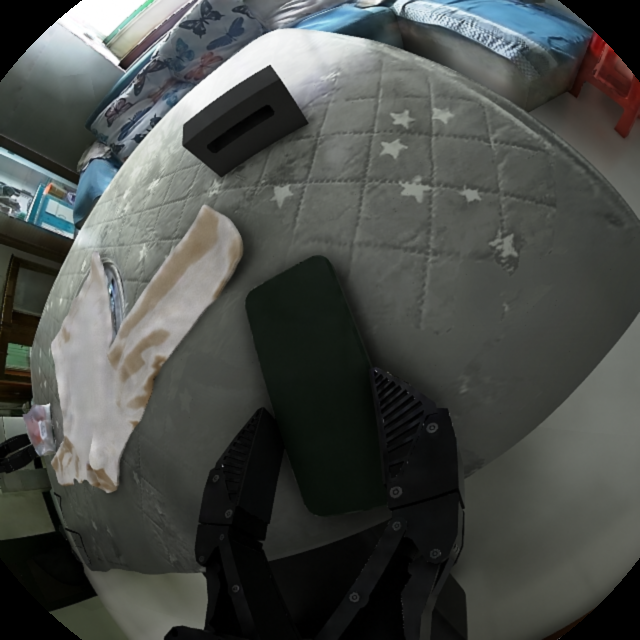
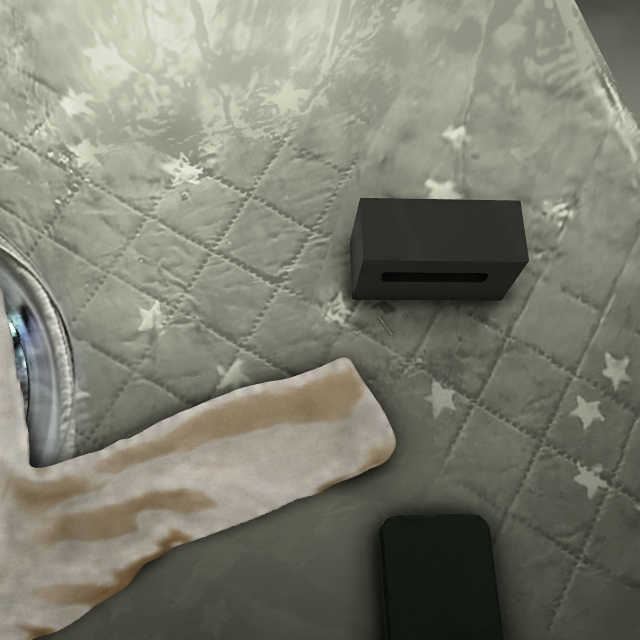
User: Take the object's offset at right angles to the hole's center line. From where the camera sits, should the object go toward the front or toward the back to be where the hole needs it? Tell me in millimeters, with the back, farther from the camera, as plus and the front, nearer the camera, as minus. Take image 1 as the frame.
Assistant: -26.1 mm
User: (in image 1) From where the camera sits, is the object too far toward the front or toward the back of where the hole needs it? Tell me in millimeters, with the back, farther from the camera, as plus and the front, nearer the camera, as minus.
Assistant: +26.1 mm
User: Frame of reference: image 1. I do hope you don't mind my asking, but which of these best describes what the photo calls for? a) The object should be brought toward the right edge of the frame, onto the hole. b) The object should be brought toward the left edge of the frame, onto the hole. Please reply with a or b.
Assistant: b
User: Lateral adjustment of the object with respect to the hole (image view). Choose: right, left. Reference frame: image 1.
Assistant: Left
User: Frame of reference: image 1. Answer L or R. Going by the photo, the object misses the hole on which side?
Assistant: R
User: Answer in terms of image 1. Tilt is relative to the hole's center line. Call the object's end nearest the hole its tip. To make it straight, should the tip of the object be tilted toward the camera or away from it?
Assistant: The tip should be tilted 2° toward the camera.
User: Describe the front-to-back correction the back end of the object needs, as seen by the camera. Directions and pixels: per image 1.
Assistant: Leaning away from the camera
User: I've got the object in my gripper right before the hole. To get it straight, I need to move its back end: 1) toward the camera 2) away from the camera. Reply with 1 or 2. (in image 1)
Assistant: 2
